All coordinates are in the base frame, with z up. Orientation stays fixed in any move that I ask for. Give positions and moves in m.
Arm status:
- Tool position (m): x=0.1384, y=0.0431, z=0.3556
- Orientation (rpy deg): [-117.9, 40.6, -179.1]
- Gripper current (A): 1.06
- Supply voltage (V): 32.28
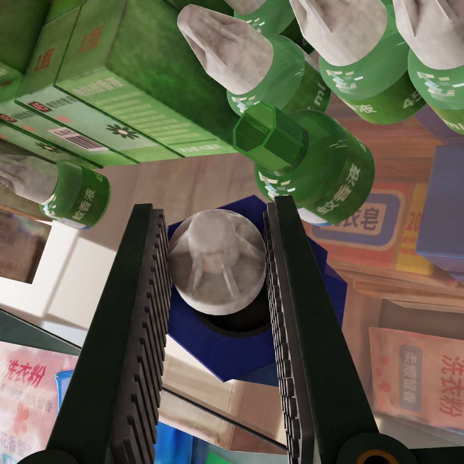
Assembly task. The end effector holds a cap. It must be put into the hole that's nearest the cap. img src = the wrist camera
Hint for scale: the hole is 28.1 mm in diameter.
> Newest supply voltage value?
32.28 V
